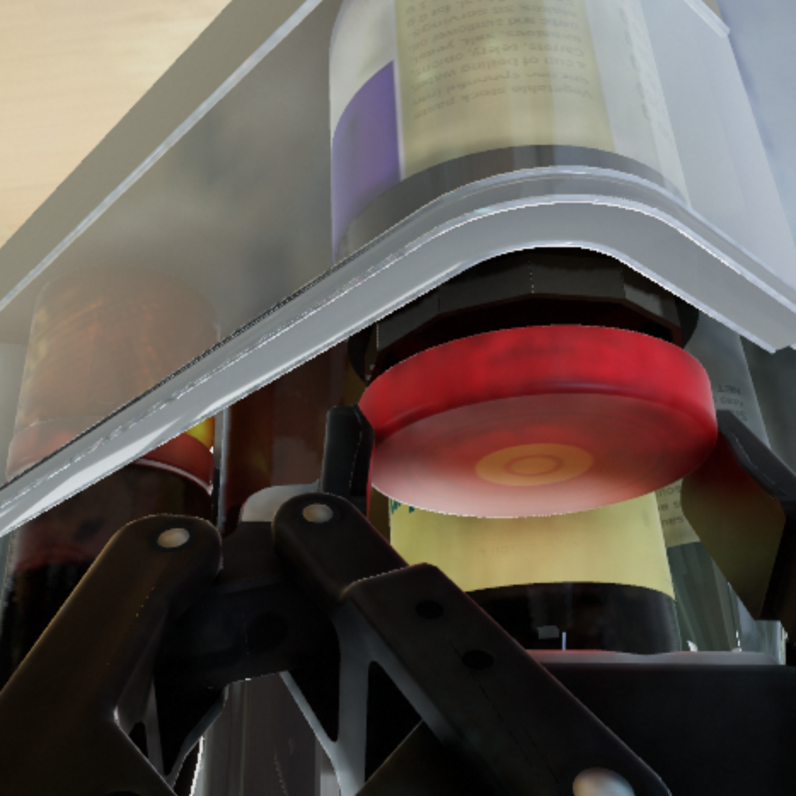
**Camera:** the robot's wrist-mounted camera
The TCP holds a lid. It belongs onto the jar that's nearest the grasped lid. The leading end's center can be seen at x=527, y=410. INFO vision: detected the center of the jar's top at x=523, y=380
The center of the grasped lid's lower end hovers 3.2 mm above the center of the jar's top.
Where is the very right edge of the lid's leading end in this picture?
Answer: x=707, y=392
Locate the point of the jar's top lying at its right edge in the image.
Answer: x=689, y=362
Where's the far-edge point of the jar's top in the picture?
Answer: x=530, y=441
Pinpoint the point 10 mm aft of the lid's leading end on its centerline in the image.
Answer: x=533, y=460
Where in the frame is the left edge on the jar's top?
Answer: x=368, y=398
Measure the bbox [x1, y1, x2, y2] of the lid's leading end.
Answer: [355, 323, 709, 471]
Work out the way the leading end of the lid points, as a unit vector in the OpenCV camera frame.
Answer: [-0.01, -0.90, 0.44]
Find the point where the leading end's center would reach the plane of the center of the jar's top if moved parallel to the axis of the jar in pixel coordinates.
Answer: x=526, y=395
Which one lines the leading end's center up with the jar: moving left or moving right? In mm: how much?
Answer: 0.1 mm left
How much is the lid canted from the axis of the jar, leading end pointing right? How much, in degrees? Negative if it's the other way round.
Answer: 1
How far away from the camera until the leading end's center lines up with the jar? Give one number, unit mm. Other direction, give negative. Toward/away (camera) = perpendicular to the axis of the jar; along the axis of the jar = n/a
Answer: -6.1
